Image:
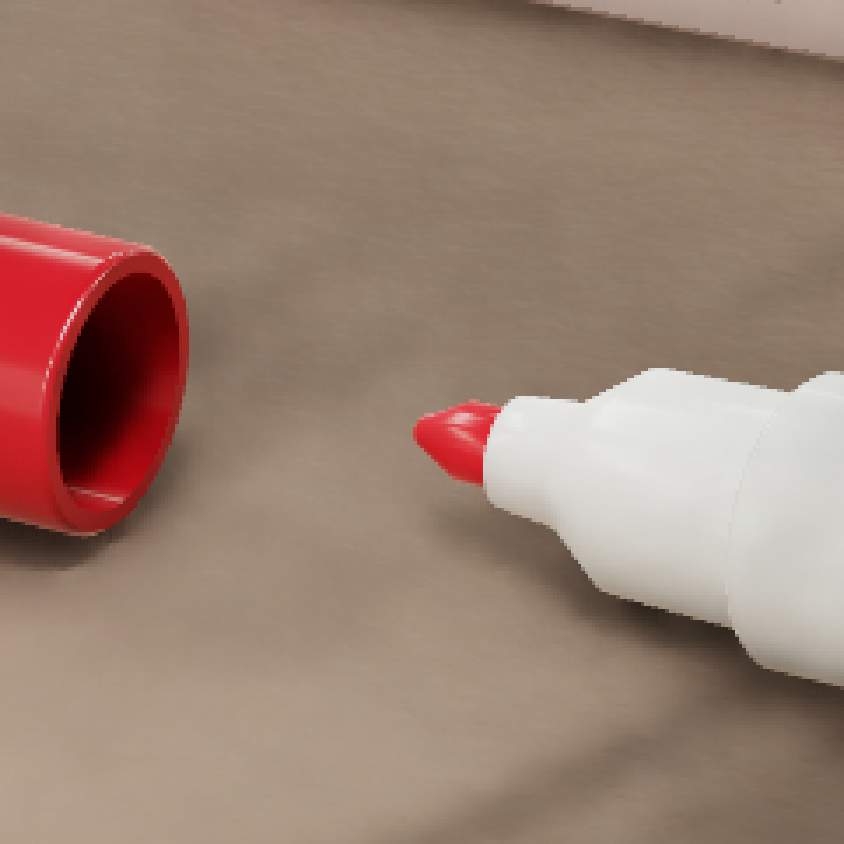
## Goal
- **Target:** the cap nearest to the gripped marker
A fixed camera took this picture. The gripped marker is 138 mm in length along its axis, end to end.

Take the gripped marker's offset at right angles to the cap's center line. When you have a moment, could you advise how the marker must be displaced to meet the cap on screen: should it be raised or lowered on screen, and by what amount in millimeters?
Lowered, 2 mm
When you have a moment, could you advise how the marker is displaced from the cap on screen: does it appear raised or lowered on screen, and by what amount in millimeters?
Raised, 2 mm
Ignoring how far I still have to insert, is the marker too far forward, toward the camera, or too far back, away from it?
It's too far back.
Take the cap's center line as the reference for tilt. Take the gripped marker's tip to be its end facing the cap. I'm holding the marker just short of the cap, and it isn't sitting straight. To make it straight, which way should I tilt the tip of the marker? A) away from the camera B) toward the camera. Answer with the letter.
B
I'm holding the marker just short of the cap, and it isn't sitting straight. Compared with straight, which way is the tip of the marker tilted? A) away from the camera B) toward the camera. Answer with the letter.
A
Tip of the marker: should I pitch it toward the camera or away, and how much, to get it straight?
Toward, 4°
